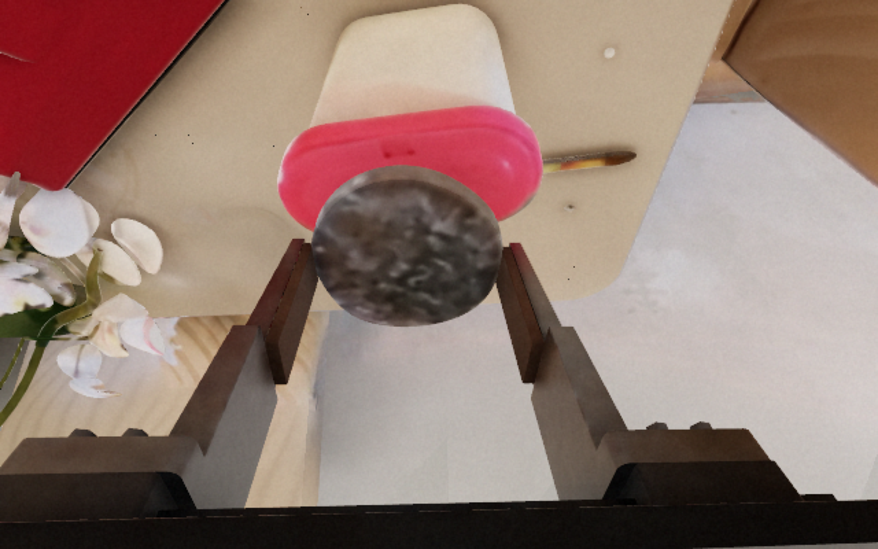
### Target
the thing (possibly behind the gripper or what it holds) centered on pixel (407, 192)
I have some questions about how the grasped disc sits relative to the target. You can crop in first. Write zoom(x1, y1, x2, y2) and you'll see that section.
zoom(160, 0, 700, 540)
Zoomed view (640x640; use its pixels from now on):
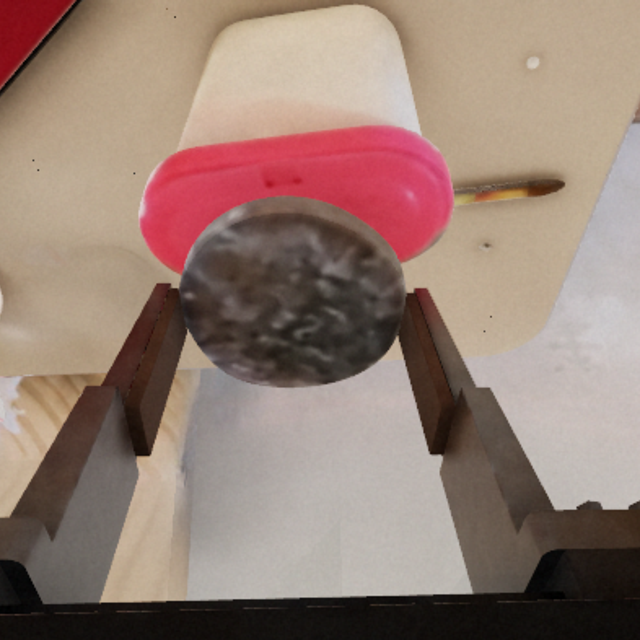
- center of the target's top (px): x=293, y=228
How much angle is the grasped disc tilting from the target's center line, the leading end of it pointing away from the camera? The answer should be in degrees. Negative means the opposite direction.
7
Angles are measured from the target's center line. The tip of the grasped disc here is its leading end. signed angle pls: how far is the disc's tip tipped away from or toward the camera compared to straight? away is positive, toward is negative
+7°
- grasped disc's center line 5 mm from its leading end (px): x=291, y=308
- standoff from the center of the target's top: 29.9 mm
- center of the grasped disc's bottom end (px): x=292, y=296
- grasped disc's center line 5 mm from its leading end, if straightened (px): x=291, y=310
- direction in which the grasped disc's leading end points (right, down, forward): [-0.04, -0.71, 0.71]
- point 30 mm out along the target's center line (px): x=290, y=297
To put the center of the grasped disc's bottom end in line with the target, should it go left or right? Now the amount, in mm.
0.5 mm left
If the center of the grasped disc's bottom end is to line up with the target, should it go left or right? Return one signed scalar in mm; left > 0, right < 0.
0.5
